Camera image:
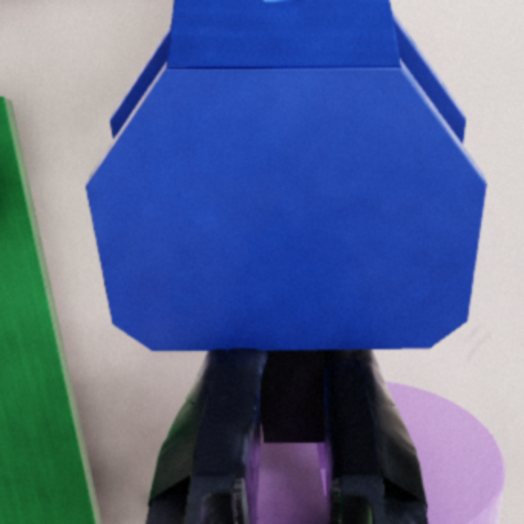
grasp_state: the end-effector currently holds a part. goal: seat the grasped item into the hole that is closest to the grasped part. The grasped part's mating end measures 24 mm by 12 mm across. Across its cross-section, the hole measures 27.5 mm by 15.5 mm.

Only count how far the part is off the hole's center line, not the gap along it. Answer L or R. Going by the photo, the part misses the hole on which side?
L

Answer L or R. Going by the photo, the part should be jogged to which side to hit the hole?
R

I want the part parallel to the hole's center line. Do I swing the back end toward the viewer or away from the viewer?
away

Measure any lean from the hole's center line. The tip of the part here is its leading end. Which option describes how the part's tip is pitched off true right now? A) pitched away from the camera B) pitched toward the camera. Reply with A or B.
A

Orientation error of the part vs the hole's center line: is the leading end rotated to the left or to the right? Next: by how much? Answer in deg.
0 degrees

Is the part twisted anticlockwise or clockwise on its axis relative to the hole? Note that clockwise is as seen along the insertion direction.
clockwise

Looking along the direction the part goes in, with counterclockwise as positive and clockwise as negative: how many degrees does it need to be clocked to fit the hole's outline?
5°
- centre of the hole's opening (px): [355, 453]
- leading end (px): [294, 401]
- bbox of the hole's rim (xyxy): [312, 415, 403, 496]
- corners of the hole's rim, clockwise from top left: [312, 419], [381, 415], [403, 491], [325, 496]
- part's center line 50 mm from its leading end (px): [288, 179]
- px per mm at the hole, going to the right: 4.8
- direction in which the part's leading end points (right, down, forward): [-0.01, 0.75, 0.66]
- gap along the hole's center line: 13 mm
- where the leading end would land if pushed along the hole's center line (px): [295, 452]
